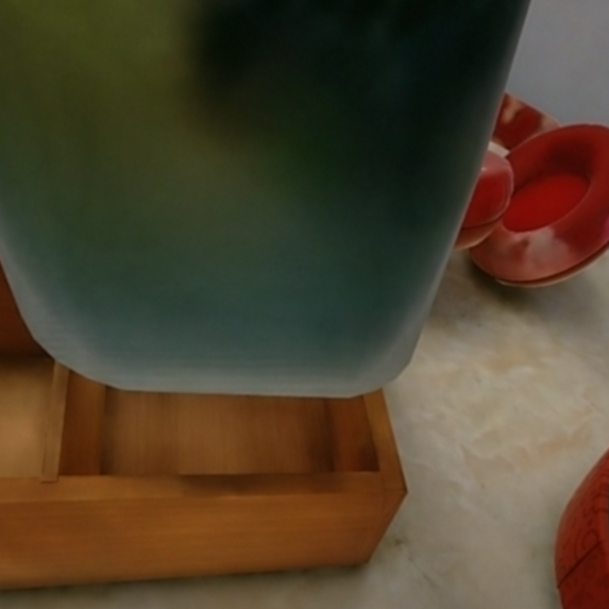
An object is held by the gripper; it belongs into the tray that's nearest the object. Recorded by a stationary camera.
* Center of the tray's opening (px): [224, 358]
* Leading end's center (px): [235, 261]
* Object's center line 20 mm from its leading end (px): [238, 168]
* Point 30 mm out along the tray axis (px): [226, 269]
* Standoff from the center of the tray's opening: 41 mm
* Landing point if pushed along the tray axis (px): [230, 387]
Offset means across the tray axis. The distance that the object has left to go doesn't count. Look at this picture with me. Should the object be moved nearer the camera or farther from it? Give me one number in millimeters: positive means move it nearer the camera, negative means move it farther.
-11 mm
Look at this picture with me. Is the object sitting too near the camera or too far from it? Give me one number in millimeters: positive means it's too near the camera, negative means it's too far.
+11 mm
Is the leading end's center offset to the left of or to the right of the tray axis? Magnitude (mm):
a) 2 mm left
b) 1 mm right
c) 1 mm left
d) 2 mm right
d
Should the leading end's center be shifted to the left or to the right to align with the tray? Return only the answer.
Left
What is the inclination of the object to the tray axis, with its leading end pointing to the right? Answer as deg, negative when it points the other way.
0
